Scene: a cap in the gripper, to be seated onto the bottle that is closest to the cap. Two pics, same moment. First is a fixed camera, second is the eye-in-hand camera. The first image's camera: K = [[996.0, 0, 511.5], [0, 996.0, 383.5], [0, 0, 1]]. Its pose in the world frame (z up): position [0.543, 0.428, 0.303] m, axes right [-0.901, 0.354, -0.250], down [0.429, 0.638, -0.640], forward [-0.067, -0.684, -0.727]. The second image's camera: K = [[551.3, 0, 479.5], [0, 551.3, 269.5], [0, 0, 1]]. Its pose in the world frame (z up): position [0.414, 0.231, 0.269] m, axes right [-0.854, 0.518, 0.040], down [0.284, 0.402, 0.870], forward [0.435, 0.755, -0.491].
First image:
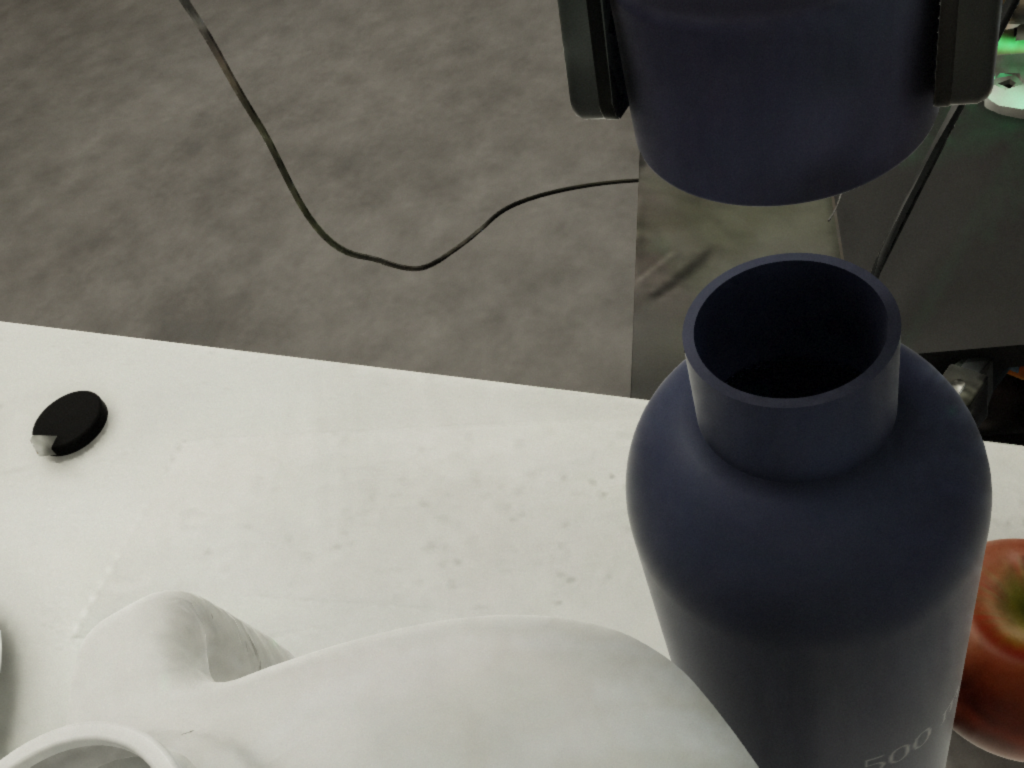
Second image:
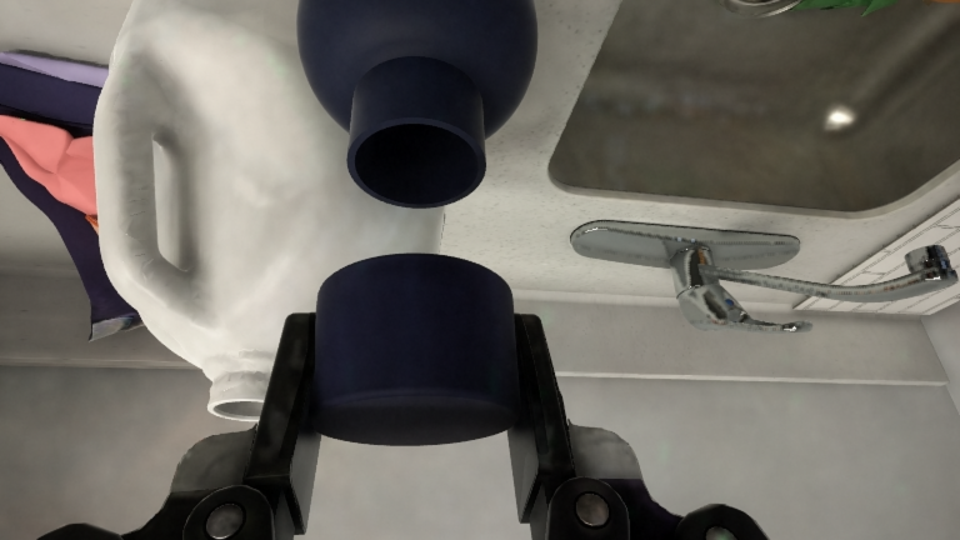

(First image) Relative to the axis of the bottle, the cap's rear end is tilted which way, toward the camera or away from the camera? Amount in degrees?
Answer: 0°
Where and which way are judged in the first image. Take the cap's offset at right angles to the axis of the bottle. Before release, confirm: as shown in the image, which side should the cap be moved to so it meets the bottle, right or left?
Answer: Left
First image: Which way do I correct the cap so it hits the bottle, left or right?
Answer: left
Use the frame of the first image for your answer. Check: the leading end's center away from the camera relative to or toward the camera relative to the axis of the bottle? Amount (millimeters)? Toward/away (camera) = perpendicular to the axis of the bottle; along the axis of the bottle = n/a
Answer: away, 4 mm
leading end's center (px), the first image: (781, 112)
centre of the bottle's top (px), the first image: (788, 325)
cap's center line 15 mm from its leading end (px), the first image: (776, 19)
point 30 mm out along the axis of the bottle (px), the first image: (778, 189)
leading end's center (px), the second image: (417, 299)
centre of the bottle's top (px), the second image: (417, 167)
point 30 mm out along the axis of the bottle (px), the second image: (415, 266)
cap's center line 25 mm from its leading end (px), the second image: (415, 412)
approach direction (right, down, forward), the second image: [-0.04, -0.87, 0.49]
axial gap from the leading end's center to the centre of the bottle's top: 41 mm
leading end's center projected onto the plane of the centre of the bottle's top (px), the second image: (419, 157)
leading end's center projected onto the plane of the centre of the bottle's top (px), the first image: (793, 308)
